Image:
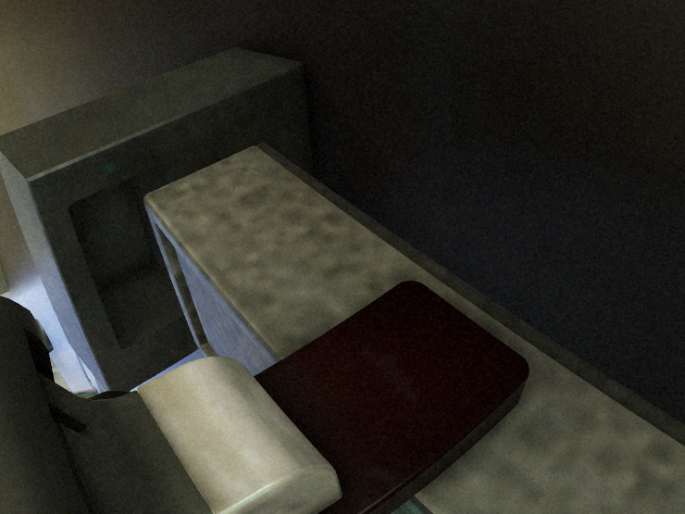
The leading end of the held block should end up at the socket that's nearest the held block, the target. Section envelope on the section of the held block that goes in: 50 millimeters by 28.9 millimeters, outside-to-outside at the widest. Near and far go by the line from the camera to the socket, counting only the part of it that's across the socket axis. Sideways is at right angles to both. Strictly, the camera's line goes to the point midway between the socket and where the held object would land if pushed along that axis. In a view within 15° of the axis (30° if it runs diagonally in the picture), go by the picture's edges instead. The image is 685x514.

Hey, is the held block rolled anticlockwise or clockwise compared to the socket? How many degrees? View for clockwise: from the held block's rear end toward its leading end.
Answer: Anticlockwise, 4°

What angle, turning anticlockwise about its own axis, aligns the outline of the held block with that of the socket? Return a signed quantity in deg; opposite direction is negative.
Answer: -4

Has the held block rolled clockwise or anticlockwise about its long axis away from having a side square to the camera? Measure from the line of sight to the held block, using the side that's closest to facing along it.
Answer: Clockwise

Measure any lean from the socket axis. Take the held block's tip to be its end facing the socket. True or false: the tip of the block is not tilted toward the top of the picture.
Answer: False

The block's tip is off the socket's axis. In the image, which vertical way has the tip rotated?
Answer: Up

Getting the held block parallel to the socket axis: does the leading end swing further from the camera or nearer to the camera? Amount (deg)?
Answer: Nearer, 1°

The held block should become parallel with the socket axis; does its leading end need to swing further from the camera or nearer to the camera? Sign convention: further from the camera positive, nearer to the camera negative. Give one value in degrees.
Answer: -1
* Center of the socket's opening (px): (142, 261)
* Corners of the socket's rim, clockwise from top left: (66, 205), (170, 158), (203, 303), (119, 352)
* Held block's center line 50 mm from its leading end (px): (369, 397)
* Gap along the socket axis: 31.1 mm
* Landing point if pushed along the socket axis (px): (153, 203)
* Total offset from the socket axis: 17.4 mm
